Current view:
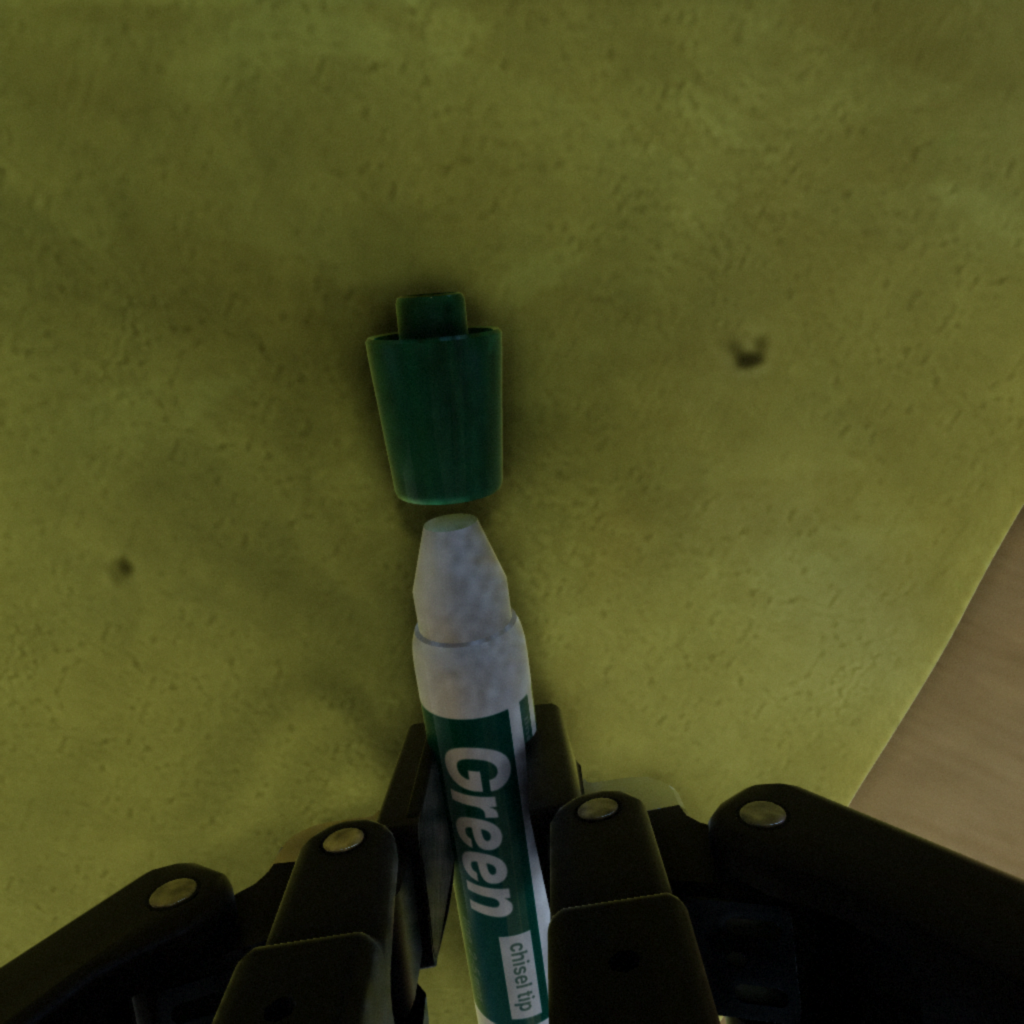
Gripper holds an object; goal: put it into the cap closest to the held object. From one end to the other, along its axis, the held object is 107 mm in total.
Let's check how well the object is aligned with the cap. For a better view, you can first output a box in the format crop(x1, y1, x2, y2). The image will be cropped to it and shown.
crop(220, 400, 600, 780)
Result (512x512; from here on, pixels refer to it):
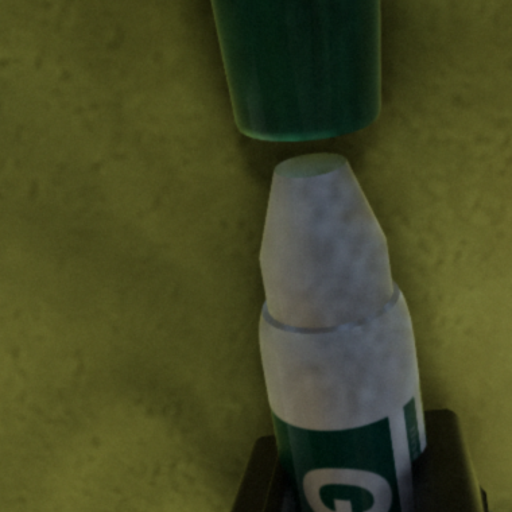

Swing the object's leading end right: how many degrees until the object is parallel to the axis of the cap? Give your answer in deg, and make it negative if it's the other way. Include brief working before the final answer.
Leading end at (310, 164)
30 mm back along its center line: (346, 402)
If it were straight, that would be at (334, 403)
The difference has a component of 11.7 px right
At about 8.46 px/mm, that's 11.7 / 8.46 = 1.4 mm
Its back end leans asin(1.4 / 30) = 3° that way, so its leading end points left
Answer: 3

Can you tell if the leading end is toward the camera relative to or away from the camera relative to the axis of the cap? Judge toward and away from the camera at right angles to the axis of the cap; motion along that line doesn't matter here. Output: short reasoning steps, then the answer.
Leading end at (310, 164), cap at (309, 120)
Gap along the axis ≈ 4.2 mm
Pushed straight in, it lands at (306, 127)
Its miss has a component of 7.5 px toward the camera
Scale that way ≈ 2.52 px/mm
Offset = 7.5 / 2.52 = 3.0 mm
Answer: Toward
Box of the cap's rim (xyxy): [243, 102, 375, 140]
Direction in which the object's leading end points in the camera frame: [-0.12, -0.94, -0.31]
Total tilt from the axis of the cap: 3 deg
